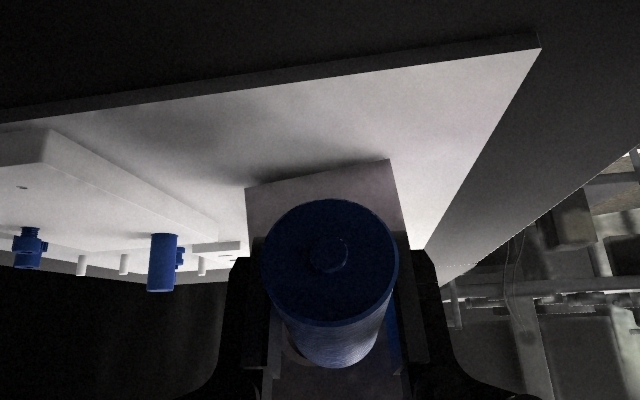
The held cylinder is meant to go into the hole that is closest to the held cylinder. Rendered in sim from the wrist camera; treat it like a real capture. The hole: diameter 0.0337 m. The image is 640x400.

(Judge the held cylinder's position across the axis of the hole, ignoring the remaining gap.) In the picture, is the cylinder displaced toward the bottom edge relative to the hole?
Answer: No
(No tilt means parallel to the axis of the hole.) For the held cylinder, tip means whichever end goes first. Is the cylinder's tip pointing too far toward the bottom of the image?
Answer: Yes
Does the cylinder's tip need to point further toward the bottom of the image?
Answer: No
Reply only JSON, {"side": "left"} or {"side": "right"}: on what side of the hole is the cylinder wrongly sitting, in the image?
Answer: {"side": "right"}
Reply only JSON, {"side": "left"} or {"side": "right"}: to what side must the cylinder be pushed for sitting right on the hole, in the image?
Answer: {"side": "left"}
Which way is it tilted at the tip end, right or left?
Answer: left
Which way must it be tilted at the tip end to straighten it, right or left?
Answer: right
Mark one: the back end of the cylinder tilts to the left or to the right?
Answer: right
